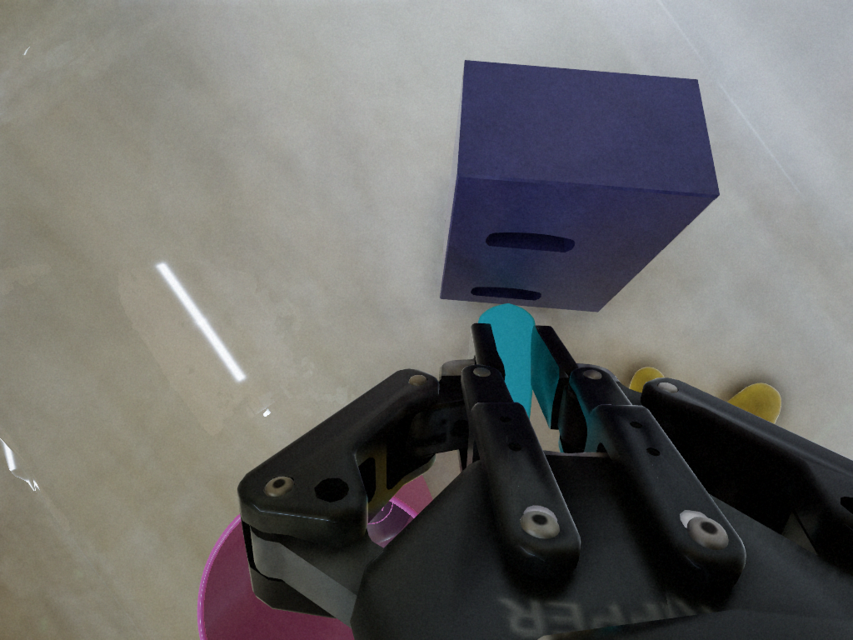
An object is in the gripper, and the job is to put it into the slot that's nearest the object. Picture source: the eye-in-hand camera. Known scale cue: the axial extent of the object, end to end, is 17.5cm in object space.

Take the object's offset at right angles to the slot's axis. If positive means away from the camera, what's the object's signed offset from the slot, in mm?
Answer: +3.8 mm

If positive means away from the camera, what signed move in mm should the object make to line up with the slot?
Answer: -3.8 mm

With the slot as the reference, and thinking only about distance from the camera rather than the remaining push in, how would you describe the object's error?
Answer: Further from the camera than the target

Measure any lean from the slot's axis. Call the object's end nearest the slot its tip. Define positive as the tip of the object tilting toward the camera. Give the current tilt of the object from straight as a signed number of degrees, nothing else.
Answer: 12.7
